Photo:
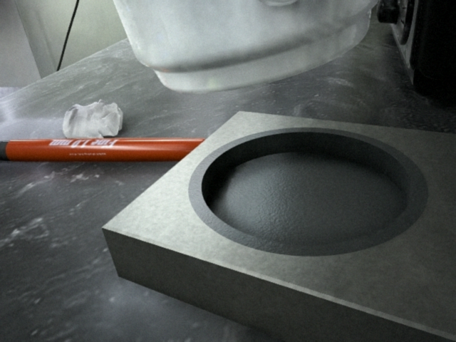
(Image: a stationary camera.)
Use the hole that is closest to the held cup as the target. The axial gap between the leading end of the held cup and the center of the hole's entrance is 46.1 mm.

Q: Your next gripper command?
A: Tilt the held cup's back end 9° right, pivoting on its lower end. Shift the held cup 13.1 mm right and 1.9 mm closer to the camera. Then slide it straight in.
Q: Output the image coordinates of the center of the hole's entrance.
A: [301, 175]
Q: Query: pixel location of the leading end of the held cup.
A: [260, 54]
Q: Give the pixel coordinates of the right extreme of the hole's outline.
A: [407, 172]
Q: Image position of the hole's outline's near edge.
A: [308, 244]
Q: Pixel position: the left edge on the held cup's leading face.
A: [166, 77]
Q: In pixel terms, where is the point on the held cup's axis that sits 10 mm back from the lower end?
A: [253, 23]
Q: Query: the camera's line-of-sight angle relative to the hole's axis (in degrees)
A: 58
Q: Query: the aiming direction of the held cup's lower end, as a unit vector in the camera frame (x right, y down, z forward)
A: [0.26, 0.84, 0.48]
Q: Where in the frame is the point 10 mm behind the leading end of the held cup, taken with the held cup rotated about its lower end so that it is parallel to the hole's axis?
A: [258, 22]
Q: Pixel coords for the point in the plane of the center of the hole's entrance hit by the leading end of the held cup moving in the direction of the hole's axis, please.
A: [266, 173]
